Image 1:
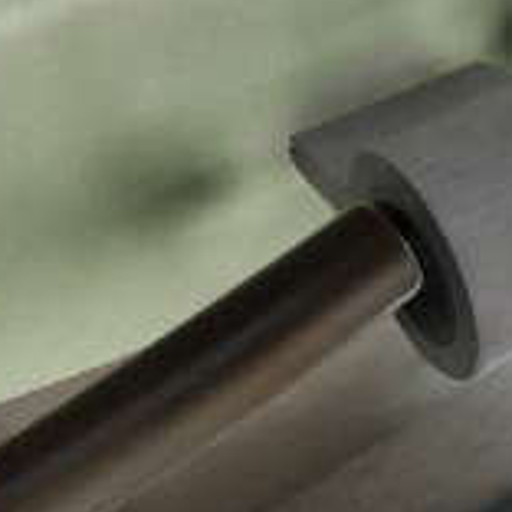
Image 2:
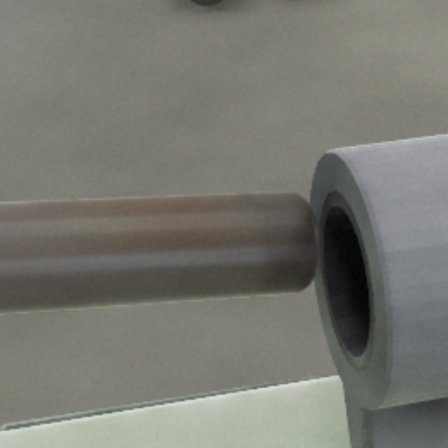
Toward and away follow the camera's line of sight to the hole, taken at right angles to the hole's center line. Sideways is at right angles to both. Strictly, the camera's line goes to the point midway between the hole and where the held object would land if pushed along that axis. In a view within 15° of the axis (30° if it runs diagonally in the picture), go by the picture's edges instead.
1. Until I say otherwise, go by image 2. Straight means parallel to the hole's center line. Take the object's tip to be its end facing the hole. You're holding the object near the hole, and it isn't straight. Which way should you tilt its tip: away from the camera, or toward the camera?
toward
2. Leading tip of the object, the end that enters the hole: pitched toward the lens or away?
Away
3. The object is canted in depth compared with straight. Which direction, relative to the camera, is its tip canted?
Away from the camera
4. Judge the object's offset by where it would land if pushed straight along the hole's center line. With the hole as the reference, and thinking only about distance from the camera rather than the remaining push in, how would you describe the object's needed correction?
Closer to the camera
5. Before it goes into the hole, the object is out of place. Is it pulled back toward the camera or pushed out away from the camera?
Pushed out
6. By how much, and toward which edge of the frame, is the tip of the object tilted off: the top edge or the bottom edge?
4° toward the bottom edge
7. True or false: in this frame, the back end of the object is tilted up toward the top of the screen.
True
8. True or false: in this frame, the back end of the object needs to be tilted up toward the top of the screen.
False
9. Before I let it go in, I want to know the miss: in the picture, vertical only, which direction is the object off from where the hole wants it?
Up
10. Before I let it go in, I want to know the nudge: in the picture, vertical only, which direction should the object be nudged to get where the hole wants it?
Down
